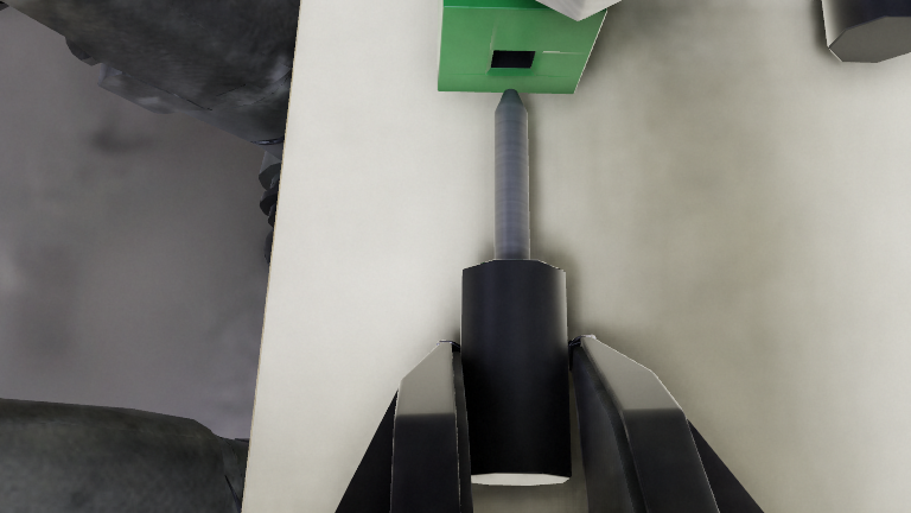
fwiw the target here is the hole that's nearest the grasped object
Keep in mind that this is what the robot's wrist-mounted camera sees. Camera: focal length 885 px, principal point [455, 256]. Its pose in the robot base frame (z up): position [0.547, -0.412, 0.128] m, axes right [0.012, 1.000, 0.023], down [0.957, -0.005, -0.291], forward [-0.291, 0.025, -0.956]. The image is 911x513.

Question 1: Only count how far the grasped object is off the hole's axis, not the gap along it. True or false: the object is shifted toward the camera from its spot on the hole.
False
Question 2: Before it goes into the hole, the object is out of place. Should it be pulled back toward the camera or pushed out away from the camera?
Pulled back
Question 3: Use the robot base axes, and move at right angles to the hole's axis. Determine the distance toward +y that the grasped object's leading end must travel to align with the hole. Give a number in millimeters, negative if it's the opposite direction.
+0.2
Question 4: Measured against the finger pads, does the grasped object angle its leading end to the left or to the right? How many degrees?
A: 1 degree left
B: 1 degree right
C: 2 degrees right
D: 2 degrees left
C
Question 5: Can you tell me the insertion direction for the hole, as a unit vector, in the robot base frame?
[-1.00, 0.02, 0.02]
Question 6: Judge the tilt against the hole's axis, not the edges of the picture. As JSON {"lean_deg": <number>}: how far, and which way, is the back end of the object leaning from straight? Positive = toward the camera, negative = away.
{"lean_deg": 4}
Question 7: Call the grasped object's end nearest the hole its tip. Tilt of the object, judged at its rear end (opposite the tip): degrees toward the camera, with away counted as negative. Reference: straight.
4°
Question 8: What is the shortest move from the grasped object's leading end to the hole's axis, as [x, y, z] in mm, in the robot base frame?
[0.1, 0.2, 2.5]
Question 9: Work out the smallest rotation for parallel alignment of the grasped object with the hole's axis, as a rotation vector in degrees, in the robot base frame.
[0, 4, 0]
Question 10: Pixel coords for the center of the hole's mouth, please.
[513, 61]
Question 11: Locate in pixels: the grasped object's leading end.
[510, 90]
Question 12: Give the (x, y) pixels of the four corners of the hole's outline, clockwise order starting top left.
[493, 51], [536, 51], [531, 72], [491, 71]
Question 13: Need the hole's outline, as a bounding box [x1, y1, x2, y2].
[491, 51, 536, 72]
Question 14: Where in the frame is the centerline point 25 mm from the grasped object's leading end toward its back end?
[511, 246]
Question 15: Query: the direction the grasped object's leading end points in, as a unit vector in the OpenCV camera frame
[0.01, -0.94, 0.34]
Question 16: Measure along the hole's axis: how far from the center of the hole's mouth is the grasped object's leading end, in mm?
3.4 mm
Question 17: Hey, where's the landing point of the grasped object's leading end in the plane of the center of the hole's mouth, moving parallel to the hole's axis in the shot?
[510, 70]
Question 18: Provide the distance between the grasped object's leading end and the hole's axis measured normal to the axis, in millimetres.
2.5 mm
